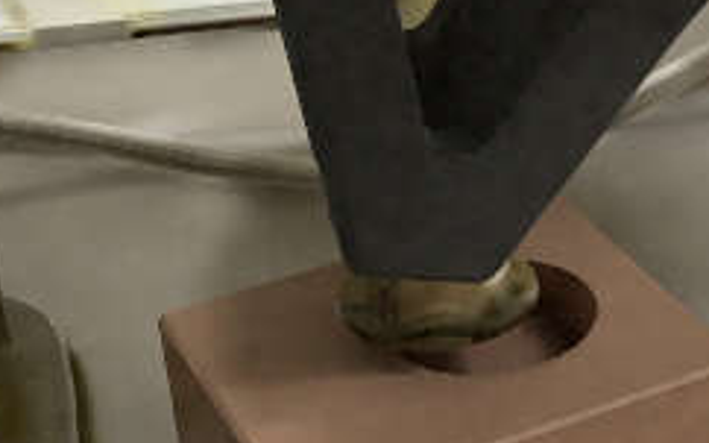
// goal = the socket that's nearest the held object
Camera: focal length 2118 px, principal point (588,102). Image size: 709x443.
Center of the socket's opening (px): (488,314)
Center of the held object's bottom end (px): (438,296)
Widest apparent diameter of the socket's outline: 219 px
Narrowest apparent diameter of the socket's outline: 114 px
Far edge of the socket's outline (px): (482,259)
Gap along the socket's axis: 3 mm
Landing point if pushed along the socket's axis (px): (440,319)
